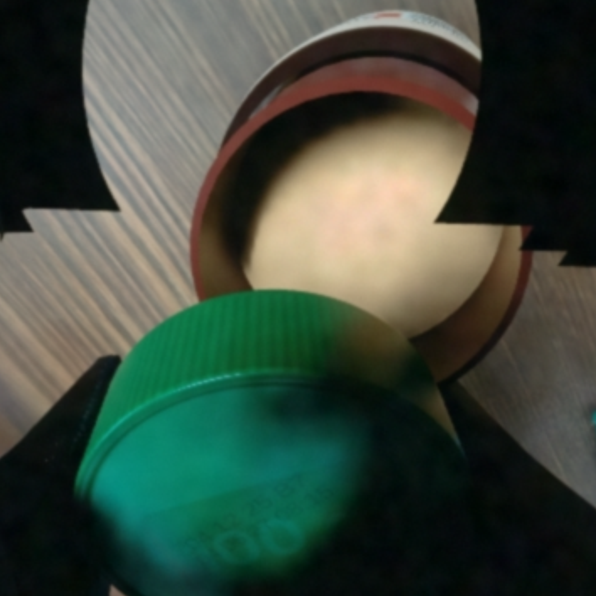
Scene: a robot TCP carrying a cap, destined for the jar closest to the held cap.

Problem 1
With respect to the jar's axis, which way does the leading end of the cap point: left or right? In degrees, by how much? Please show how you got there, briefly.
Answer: Leading end at [272, 446]
20 mm back along its center line: [273, 520]
If it were straight, that would be at [248, 521]
The difference has a component of 23.7 px right
At about 5.67 px/mm, that's 23.7 / 5.67 = 4.2 mm
Its rear end leans asin(4.2 / 20) = 12° that way, so its leading end points left
Answer: Left, 12°

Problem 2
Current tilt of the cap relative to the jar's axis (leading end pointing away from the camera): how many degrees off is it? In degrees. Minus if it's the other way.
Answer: 4

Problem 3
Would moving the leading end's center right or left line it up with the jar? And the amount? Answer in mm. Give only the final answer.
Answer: Right, 4.8 mm

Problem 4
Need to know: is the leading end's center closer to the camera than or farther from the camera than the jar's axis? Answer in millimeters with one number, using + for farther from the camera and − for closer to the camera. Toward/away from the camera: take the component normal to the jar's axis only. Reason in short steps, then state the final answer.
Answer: Leading end at [272, 446], jar at [348, 278]
Gap along the axis ≈ 12.6 mm
Pushed straight on, it lands at [284, 409]
Its miss has a component of 141.6 px farther from the camera
Scale that way ≈ 4.29 px/mm
Offset = 141.6 / 4.29 = 33.0 mm
Answer: 33.0
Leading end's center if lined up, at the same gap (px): [339, 312]
